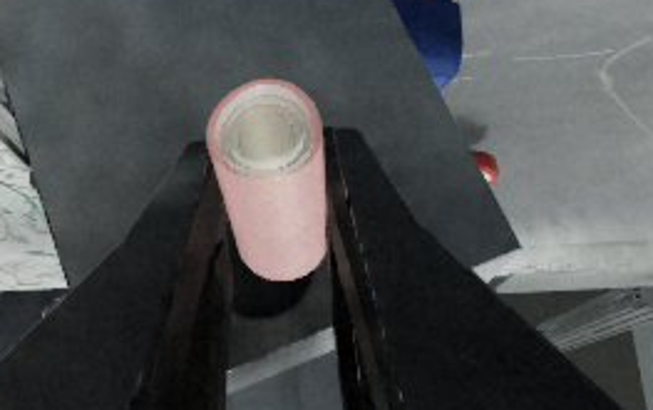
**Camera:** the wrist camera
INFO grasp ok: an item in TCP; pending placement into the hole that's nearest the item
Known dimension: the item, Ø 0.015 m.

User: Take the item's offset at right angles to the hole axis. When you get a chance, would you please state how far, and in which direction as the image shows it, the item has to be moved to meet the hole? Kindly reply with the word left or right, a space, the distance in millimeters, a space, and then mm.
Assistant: left 4 mm
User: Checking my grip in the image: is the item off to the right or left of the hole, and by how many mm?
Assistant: Right, 4 mm
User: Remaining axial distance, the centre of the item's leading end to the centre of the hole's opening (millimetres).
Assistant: Can't tell exactly when looking along the axis: probably 0 to 14 mm. A look from the side would settle it.
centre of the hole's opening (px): (259, 264)
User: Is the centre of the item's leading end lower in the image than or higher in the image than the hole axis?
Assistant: higher
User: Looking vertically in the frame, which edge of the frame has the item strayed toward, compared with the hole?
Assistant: The top edge
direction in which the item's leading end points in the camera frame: [0.09, 0.48, 0.87]
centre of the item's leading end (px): (282, 237)
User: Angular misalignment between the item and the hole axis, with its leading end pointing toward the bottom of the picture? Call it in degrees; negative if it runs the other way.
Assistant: 10
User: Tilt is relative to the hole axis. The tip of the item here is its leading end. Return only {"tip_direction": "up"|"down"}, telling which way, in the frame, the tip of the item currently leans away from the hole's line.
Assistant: {"tip_direction": "down"}
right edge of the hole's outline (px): (313, 263)
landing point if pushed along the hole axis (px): (284, 246)
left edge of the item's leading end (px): (237, 239)
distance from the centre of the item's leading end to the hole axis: 5 mm
